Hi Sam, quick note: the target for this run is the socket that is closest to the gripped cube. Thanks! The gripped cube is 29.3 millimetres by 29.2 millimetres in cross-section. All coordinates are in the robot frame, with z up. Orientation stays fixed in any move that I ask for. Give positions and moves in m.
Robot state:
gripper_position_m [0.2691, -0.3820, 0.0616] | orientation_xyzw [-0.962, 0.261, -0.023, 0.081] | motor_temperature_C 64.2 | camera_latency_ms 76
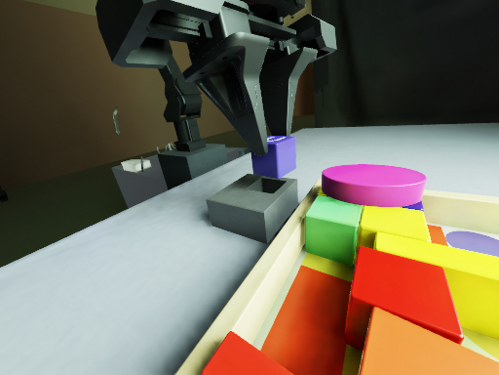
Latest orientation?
[-0.962, 0.261, -0.023, 0.081]
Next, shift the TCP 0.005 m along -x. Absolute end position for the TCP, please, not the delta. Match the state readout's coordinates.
[0.2641, -0.3820, 0.0616]
